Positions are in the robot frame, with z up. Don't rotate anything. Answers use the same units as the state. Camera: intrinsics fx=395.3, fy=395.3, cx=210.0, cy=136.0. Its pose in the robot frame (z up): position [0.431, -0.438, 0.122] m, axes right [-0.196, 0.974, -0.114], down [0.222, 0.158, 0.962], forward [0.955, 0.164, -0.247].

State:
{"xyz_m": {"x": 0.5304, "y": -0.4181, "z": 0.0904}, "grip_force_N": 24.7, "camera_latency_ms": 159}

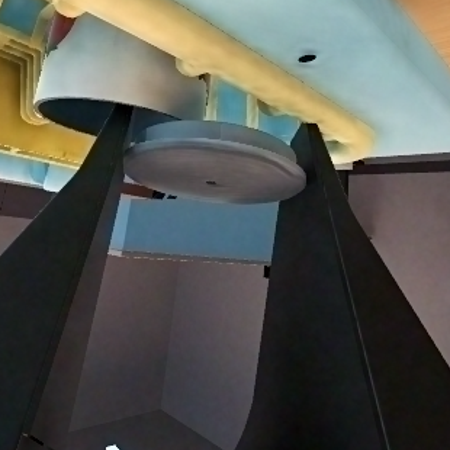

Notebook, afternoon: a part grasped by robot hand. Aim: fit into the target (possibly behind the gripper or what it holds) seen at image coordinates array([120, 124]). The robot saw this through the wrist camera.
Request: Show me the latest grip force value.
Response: 24.7 N
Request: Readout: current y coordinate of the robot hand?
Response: -0.4181 m
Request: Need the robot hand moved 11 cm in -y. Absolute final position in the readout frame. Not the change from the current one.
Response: {"x": 0.5304, "y": -0.5281, "z": 0.0904}
